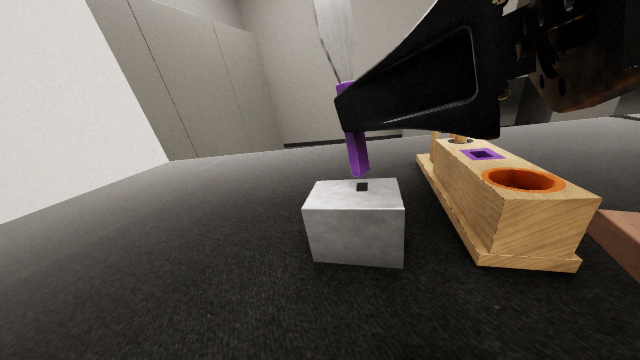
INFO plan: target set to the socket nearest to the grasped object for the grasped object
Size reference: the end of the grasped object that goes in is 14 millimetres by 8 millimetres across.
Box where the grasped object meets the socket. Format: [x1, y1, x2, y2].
[290, 130, 390, 230]
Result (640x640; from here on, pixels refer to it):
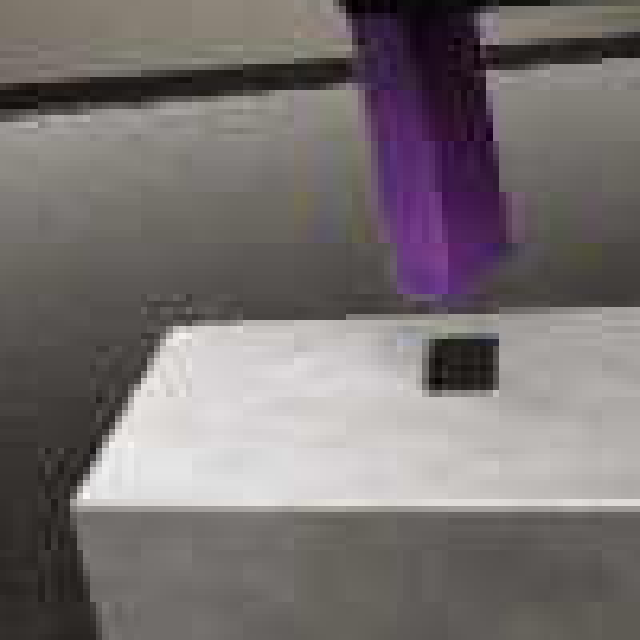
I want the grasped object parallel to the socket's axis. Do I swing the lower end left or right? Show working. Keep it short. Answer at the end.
Lower end at [456, 280]
20 mm back along its center line: [428, 113]
If it were straight, that would be at [443, 112]
The difference has a component of 14.6 px left
At about 9.39 px/mm, that's 14.6 / 9.39 = 1.6 mm
Its upper end leans asin(1.6 / 20) = 5° that way, so its lower end points right
Answer: left
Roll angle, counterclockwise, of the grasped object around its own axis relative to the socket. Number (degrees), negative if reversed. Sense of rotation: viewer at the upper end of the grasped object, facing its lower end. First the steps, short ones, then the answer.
Across its lower end, its midline runs from [426, 278] to [487, 282]
Matched to the socket, that would run from [421, 284] to [491, 275]
So it's rolled about 27° clockwise
Answer: -27
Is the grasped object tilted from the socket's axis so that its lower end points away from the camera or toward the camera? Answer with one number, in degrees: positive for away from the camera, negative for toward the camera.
-2
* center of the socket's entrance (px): [460, 363]
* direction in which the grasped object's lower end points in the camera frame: [0.23, 0.90, 0.36]
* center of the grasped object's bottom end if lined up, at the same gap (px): [453, 281]
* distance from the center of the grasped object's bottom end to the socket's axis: 0.4 mm
